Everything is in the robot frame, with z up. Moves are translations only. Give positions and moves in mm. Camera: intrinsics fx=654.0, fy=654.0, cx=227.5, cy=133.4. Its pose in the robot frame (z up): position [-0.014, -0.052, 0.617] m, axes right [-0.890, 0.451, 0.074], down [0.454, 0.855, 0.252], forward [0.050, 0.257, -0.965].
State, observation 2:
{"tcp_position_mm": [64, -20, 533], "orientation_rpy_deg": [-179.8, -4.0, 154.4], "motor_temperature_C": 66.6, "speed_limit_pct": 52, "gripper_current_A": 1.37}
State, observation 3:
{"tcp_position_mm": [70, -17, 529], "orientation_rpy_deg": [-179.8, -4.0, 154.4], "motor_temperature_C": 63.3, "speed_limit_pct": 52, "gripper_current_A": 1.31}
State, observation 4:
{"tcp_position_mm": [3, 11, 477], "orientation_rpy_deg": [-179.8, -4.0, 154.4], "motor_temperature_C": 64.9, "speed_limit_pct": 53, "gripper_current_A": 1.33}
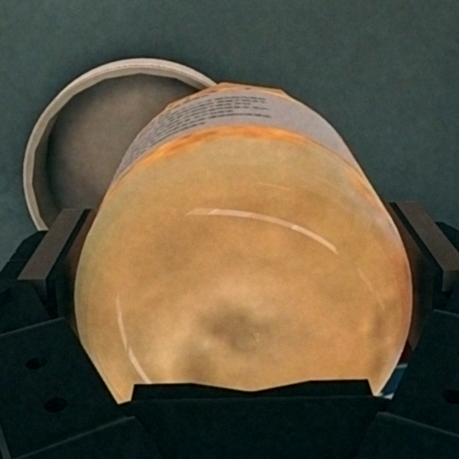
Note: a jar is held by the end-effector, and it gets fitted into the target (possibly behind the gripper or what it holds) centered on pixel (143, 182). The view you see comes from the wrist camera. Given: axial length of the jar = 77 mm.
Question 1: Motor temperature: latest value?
64.9 C
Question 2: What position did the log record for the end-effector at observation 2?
[64, -20, 533]
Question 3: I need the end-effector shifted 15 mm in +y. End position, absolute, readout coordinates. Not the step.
[3, 26, 477]
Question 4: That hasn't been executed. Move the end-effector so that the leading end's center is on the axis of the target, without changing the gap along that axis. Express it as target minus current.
[24, -13, 0]
